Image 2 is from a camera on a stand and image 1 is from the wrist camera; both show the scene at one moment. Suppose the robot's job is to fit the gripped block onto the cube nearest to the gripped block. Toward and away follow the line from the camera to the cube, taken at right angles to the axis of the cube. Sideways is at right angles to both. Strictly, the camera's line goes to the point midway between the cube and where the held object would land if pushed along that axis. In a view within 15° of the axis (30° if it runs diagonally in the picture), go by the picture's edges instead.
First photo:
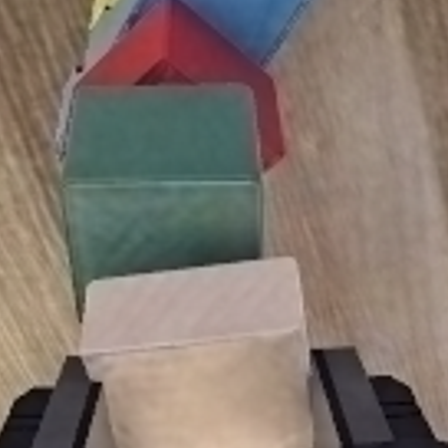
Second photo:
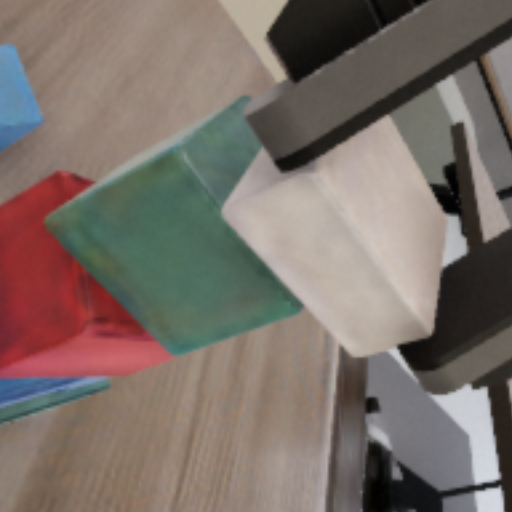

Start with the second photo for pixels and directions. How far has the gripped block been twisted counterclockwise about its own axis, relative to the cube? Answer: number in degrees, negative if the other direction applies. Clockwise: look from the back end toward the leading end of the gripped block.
8
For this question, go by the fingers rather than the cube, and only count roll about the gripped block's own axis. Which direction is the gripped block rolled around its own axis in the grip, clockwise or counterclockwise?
counterclockwise
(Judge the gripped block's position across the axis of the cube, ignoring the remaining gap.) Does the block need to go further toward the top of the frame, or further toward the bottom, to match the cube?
Further toward the top
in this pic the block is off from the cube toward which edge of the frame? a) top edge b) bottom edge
b
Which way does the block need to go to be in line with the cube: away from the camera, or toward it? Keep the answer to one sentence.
It needs to go away from the camera.
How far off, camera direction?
6.3 mm too close to the camera.
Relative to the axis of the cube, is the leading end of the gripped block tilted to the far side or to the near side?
far side
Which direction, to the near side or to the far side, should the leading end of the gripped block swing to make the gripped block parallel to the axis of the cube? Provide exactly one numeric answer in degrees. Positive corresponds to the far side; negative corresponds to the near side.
-6
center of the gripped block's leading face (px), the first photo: (205, 330)
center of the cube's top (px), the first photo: (165, 259)
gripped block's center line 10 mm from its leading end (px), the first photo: (206, 381)
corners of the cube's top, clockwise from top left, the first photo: (57, 183), (264, 176), (263, 326), (78, 332)
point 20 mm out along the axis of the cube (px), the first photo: (164, 349)
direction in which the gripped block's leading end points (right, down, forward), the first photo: [-0.06, -0.66, 0.75]
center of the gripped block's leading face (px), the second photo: (319, 234)
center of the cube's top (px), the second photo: (276, 198)
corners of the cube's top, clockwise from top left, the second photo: (173, 146), (251, 89), (340, 231), (302, 317)
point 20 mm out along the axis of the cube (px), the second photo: (378, 150)
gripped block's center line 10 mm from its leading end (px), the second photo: (372, 213)
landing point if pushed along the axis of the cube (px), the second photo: (281, 250)
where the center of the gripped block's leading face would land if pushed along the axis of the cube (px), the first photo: (204, 298)
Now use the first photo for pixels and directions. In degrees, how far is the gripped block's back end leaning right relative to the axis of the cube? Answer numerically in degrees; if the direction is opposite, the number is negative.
0
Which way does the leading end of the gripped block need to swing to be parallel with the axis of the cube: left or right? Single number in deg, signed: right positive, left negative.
0
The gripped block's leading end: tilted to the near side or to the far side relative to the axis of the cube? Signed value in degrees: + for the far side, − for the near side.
-6
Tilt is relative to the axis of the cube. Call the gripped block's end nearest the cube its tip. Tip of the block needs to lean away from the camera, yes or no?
Yes
